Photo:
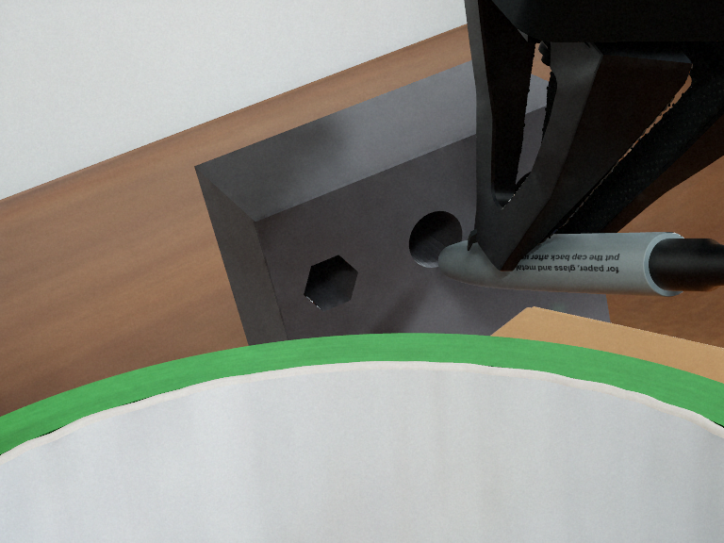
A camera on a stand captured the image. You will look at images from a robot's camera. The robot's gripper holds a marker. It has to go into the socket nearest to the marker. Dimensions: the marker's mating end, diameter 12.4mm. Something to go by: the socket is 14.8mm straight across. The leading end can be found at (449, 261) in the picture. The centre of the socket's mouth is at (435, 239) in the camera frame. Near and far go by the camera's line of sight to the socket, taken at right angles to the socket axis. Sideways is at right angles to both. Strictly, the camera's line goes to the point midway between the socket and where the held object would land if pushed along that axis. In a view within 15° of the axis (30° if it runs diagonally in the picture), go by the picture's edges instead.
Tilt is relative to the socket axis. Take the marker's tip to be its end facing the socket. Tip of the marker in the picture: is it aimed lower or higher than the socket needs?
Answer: lower
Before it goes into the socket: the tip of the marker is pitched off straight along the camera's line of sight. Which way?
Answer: Away from the lens
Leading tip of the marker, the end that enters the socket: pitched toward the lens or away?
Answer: Away
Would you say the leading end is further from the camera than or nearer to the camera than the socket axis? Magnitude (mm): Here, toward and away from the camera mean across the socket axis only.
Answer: further, 4 mm
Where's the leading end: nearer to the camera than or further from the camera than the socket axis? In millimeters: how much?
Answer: further, 4 mm
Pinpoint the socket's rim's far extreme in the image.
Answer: (455, 254)
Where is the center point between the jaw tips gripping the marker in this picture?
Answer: (523, 259)
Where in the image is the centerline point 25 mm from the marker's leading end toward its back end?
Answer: (501, 262)
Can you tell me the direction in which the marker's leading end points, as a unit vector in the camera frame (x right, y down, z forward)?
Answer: [-0.43, -0.01, 0.90]
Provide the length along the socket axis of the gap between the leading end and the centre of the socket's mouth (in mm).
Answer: 4 mm
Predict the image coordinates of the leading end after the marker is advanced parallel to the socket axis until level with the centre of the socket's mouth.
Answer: (441, 256)
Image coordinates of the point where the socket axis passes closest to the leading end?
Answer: (443, 244)
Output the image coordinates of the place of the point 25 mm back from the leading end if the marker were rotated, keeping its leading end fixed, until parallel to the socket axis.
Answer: (498, 298)
